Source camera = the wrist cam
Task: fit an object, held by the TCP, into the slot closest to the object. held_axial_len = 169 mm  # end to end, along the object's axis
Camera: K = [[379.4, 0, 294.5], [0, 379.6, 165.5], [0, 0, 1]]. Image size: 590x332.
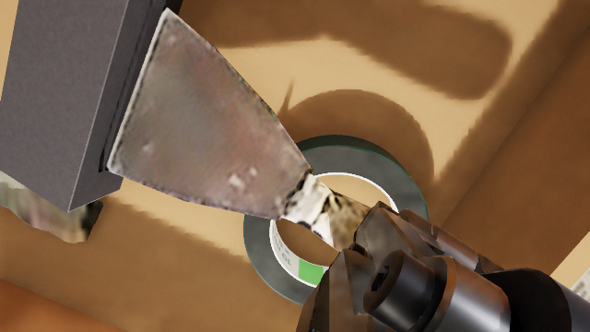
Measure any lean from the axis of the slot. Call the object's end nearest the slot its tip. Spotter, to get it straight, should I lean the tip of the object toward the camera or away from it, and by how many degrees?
Away from the camera, 5°
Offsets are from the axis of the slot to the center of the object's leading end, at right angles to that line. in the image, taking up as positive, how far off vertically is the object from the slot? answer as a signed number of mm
+0.7 mm
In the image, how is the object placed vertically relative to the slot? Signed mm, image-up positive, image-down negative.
+0.7 mm
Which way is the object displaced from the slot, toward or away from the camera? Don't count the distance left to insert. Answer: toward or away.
away
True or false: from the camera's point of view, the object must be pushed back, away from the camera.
False
